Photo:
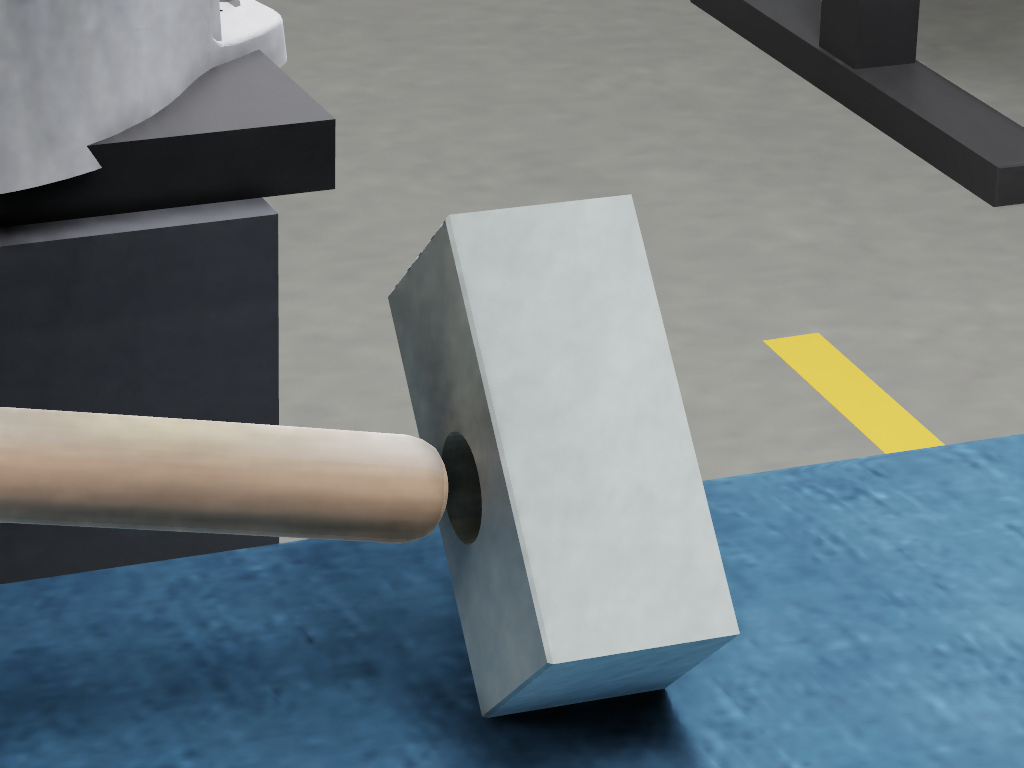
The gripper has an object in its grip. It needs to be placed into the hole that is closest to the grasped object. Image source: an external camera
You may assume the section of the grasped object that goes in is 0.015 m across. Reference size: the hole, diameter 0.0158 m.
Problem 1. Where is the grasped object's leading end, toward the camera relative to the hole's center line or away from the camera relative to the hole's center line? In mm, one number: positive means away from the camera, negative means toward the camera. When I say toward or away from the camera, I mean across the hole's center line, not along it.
0.0
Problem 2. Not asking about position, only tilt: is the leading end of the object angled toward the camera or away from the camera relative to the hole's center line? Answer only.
away
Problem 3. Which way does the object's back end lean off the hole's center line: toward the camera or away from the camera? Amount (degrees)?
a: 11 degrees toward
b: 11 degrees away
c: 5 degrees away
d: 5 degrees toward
d
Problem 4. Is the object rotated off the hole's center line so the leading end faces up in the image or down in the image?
down
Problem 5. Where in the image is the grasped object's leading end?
(436, 491)
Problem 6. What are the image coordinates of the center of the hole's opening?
(461, 488)
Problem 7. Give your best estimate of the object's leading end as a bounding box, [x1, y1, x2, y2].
[419, 446, 454, 536]
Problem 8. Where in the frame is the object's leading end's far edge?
(419, 492)
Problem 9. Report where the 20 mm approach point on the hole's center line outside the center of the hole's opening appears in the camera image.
(321, 507)
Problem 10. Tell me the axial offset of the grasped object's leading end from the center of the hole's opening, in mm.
3.5
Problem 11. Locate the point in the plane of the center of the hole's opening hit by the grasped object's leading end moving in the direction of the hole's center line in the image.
(461, 487)
